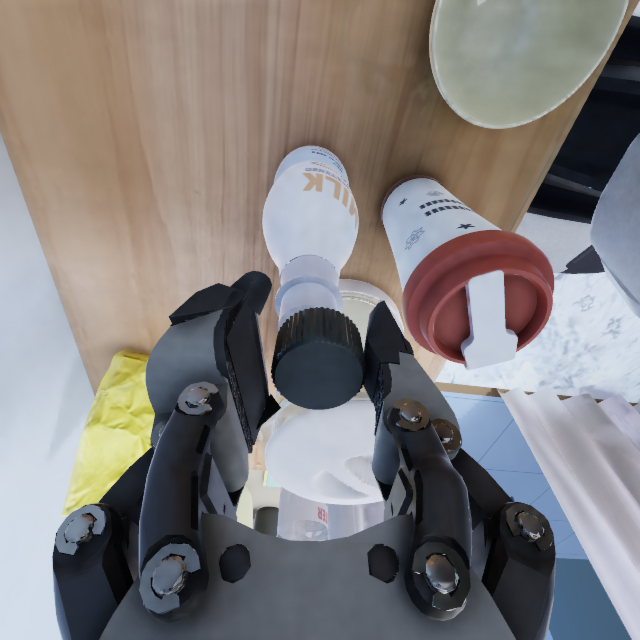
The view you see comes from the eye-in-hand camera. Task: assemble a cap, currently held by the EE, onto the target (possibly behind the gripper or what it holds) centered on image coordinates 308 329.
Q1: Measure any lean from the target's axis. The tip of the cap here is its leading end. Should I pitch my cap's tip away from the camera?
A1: No.

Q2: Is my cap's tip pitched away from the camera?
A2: Yes.

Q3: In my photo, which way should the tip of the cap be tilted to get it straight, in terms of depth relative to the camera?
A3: Toward the camera

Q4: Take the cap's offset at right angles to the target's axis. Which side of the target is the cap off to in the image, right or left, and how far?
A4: Right, 4.2 mm

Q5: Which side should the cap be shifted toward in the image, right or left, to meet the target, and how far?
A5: Left, 4.2 mm

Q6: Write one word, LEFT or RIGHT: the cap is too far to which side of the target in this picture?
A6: RIGHT

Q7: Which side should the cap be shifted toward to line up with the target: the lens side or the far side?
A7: the far side

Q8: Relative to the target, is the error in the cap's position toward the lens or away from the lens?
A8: Toward the lens

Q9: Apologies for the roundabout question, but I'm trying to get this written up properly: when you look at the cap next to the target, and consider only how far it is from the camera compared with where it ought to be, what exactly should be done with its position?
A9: Move it farther from the camera
